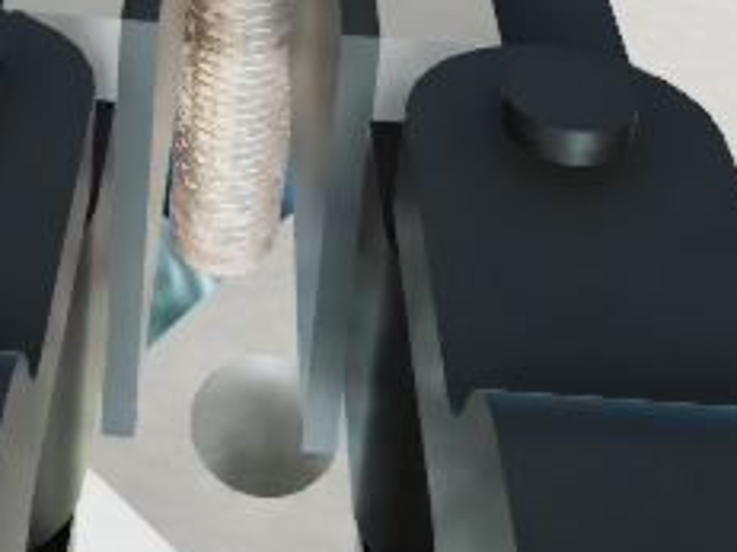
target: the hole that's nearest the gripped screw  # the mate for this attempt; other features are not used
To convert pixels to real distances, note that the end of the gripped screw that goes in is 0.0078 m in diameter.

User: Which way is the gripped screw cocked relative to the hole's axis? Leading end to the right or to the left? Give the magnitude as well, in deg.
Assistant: 1° right

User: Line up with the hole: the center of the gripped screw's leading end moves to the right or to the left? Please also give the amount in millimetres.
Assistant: 5.0 mm right

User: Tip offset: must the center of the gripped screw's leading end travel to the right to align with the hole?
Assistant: yes

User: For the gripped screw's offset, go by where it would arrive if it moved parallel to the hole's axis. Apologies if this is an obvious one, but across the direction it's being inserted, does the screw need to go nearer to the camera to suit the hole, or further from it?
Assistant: nearer

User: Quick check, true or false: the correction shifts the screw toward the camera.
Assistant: True
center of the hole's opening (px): [264, 424]
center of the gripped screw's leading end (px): [222, 235]
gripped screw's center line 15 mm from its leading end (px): [233, 112]
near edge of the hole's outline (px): [256, 497]
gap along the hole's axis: 23.8 mm
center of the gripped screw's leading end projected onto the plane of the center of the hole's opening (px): [204, 395]
